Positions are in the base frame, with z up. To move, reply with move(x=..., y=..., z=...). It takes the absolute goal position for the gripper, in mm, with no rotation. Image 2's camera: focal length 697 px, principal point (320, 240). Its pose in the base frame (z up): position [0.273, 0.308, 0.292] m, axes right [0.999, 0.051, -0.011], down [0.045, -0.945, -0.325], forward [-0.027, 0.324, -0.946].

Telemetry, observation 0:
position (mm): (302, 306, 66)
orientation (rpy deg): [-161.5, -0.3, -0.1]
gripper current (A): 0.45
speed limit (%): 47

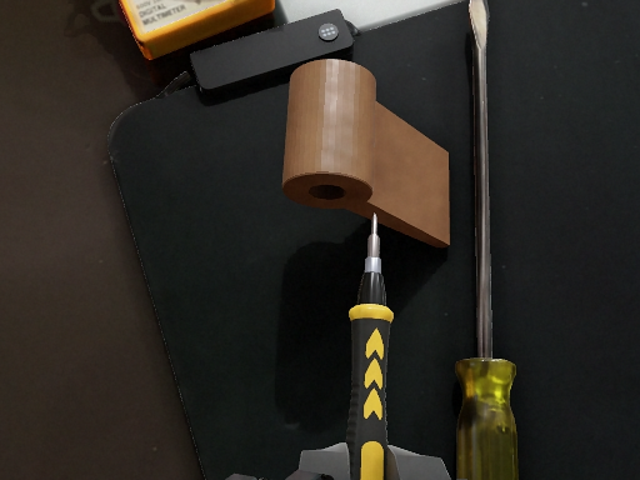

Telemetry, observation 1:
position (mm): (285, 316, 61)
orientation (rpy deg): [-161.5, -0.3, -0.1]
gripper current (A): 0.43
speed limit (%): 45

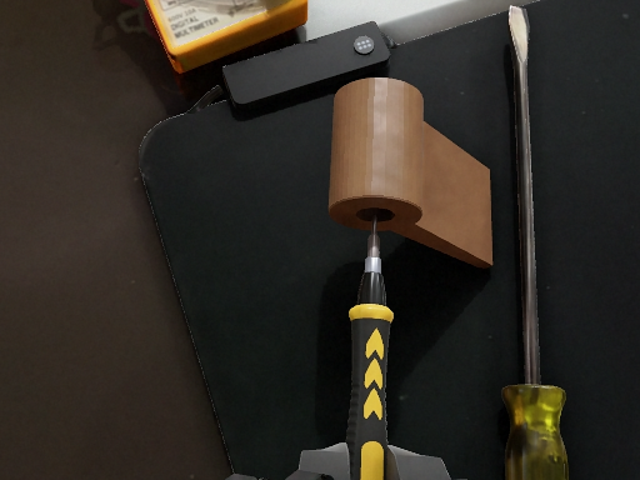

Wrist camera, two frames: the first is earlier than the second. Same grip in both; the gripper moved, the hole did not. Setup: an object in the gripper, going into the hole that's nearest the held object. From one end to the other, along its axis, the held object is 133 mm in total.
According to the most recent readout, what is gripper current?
0.43 A
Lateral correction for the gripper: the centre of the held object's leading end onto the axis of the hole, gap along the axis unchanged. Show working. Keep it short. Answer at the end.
Now at (285, 316, 61)
Move by (0, 0, -2)
x: 285 + 0 = 285
y: 316 + 0 = 316
z: 61 - 2 = 59
=> move(x=285, y=316, z=59)
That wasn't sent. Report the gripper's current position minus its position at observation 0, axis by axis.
(-17, 10, -5)
